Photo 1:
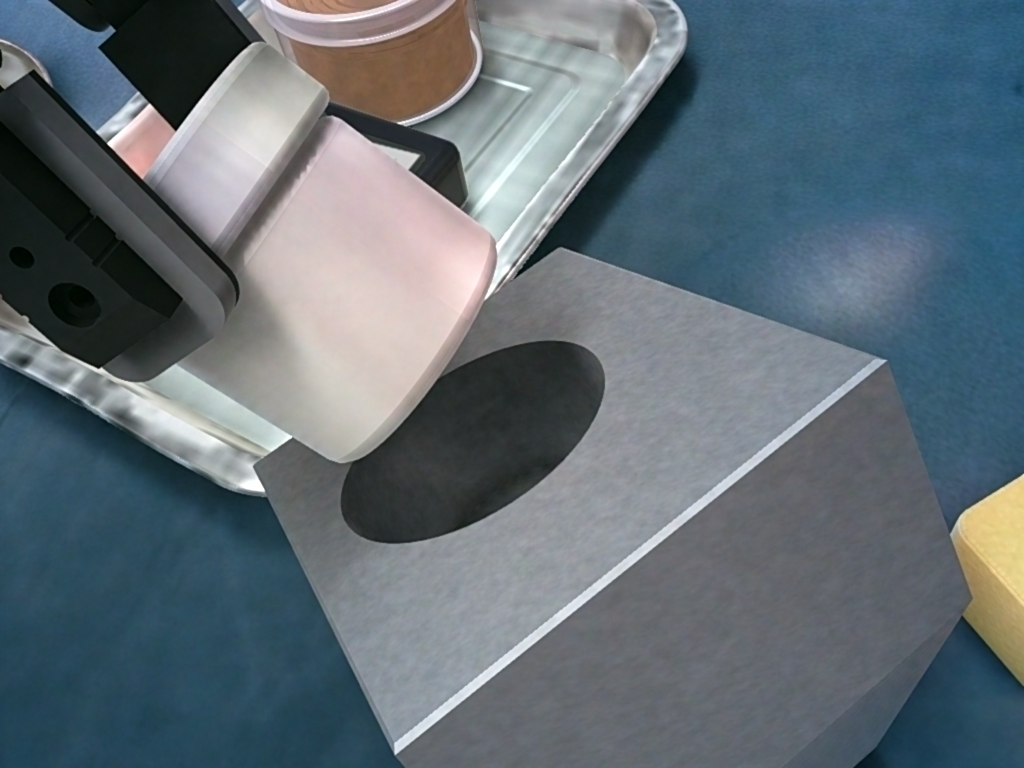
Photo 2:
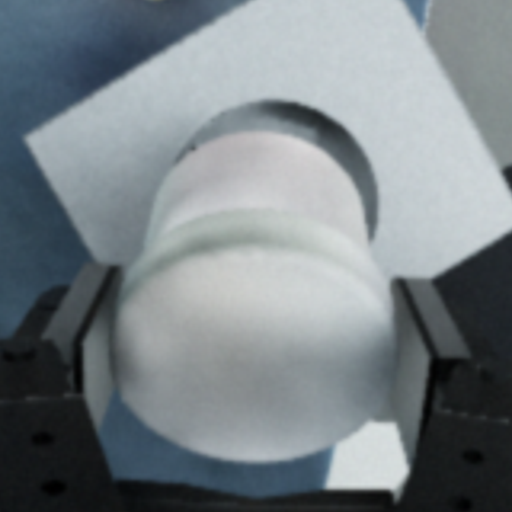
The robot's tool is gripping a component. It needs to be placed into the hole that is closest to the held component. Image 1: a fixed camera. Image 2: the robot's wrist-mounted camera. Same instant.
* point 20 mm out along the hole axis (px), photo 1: (412, 345)
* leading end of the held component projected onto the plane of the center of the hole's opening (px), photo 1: (466, 425)

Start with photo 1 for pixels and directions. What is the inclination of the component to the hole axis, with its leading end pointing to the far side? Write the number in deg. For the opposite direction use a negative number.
-9

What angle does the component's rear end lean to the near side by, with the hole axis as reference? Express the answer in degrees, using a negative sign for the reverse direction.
-9
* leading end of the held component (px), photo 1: (419, 351)

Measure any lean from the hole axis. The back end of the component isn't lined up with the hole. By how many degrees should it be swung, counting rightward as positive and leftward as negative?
+22°

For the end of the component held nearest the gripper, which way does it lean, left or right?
left
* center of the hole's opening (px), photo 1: (468, 433)
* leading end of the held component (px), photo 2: (258, 220)
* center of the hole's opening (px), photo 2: (272, 207)
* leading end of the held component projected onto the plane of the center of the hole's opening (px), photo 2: (260, 210)
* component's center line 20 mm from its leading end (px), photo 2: (256, 273)
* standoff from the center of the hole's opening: 17 mm
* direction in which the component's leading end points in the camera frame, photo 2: [0.05, -0.44, 0.90]

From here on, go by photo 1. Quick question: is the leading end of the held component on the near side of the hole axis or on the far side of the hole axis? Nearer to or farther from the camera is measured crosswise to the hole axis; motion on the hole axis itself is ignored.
far side
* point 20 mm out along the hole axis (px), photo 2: (270, 219)
